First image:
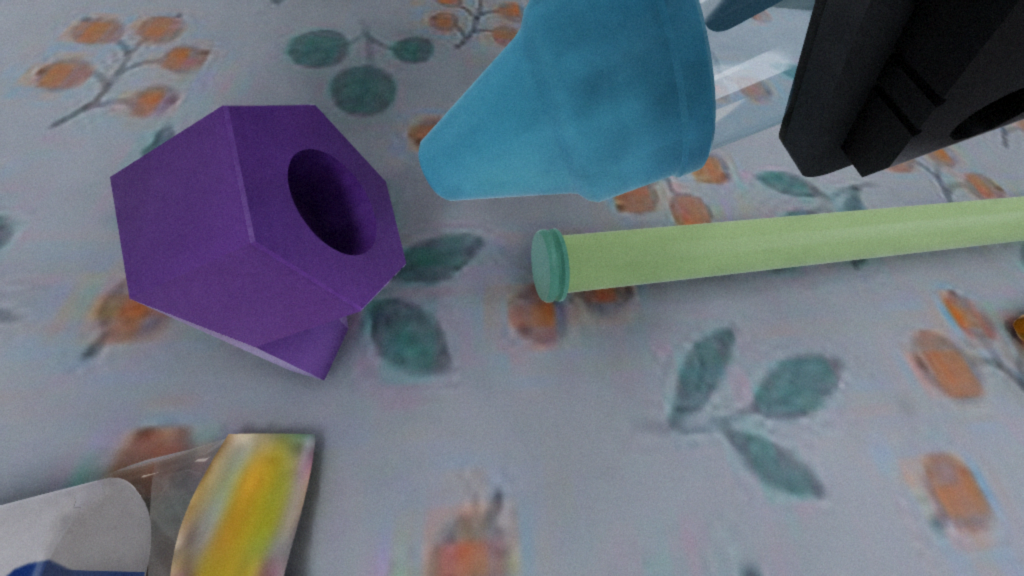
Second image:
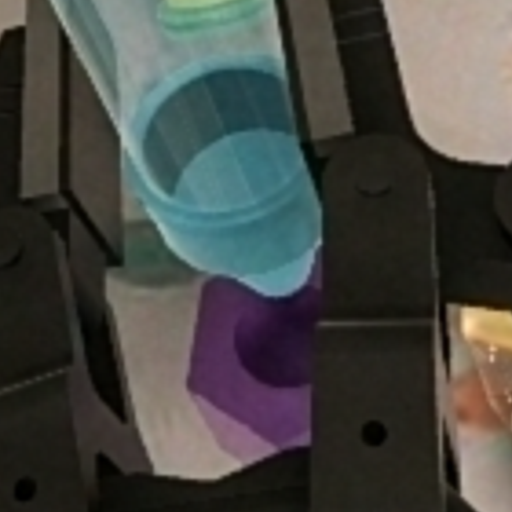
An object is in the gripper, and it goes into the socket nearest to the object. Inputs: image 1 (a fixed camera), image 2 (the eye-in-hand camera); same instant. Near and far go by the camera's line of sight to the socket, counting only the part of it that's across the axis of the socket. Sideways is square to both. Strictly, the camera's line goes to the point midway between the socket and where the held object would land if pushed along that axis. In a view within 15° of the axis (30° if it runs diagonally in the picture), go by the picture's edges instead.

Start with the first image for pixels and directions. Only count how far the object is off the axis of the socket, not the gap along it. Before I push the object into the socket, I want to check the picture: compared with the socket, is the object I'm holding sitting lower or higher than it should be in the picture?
lower

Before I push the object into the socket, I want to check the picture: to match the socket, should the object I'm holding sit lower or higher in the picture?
higher

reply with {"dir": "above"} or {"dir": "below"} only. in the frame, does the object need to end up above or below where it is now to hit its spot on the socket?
{"dir": "above"}

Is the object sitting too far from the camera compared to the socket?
No
